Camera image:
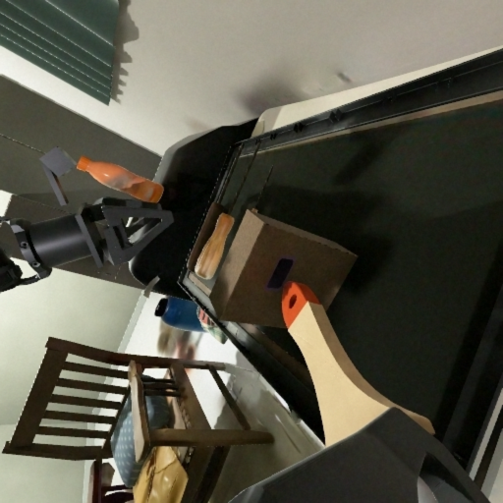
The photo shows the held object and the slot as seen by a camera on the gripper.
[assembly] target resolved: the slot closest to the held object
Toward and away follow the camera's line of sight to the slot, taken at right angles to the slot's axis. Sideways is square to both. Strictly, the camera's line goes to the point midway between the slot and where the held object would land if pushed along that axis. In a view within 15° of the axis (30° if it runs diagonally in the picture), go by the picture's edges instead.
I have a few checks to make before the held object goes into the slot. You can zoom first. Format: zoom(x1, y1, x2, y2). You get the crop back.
zoom(250, 200, 430, 380)
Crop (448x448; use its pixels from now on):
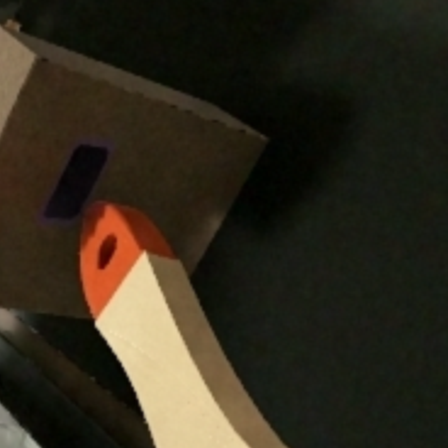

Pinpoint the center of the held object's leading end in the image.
(99, 210)

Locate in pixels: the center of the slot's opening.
(76, 183)

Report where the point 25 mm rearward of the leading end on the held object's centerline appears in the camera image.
(125, 266)

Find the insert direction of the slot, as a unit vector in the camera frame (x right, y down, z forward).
[-0.38, -0.42, 0.82]

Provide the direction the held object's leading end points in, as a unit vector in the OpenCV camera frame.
[-0.11, -0.41, 0.91]

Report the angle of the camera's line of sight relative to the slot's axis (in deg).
42

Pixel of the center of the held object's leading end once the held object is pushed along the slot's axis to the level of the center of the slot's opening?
(79, 189)

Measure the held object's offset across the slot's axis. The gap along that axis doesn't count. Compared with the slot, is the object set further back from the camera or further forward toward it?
Further back

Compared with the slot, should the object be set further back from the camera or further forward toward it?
Further forward

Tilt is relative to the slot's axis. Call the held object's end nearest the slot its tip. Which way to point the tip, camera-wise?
Toward the camera.

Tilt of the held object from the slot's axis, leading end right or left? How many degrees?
11 degrees right

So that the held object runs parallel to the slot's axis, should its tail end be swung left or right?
right
